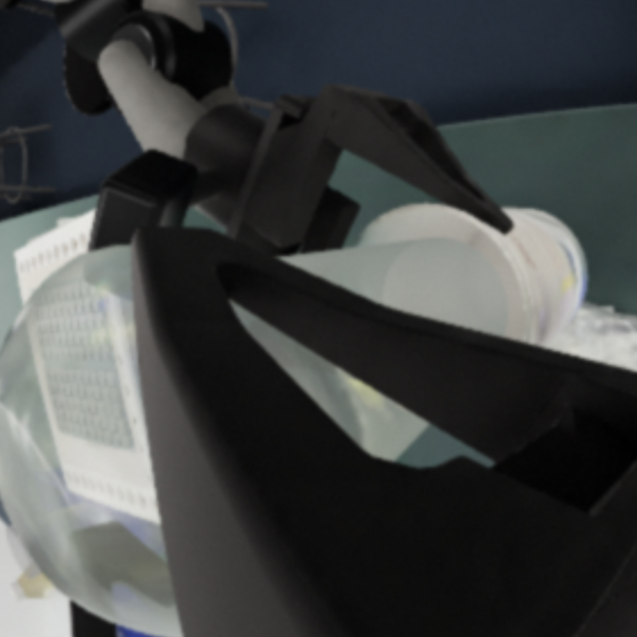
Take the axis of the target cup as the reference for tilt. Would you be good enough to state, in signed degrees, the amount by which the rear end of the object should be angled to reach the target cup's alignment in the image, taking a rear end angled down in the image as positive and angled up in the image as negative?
-3°
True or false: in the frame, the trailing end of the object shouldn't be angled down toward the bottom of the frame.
True
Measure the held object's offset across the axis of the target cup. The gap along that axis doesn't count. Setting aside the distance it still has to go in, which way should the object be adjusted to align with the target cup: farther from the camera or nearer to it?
Farther
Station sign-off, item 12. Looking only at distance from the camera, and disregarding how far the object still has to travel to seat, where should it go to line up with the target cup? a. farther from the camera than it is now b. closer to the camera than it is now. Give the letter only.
a
